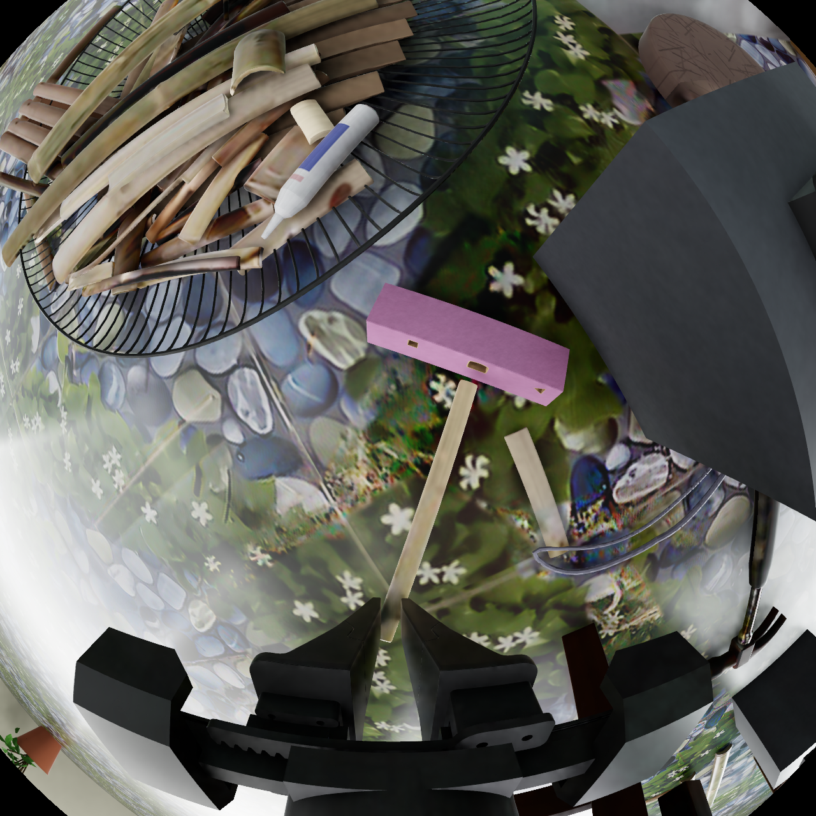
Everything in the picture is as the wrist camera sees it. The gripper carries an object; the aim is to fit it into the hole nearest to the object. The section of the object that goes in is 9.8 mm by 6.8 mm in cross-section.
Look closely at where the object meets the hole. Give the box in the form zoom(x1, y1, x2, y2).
zoom(420, 340, 520, 440)
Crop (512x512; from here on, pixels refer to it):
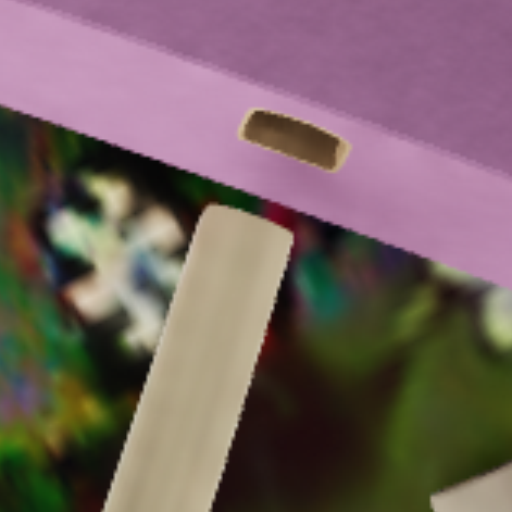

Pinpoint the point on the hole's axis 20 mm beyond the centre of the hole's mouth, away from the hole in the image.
[244, 307]

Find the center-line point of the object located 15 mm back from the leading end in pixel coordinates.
[209, 349]

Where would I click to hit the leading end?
[248, 222]

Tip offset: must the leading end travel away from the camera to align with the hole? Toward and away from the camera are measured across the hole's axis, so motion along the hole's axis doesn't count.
no

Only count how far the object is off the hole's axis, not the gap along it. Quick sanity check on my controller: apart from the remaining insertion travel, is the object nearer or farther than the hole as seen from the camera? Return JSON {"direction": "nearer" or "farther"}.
{"direction": "farther"}

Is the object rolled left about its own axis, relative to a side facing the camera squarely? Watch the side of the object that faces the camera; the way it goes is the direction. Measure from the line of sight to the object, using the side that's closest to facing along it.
no

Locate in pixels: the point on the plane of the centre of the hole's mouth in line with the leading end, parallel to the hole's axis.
[267, 159]

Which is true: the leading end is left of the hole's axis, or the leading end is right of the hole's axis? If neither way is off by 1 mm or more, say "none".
left

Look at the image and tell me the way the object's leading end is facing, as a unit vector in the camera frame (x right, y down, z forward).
[0.33, -0.88, 0.35]

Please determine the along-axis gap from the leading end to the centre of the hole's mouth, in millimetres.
7.9

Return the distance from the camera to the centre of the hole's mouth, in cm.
19.5 cm

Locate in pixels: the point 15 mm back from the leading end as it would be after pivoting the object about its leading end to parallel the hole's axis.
[209, 349]
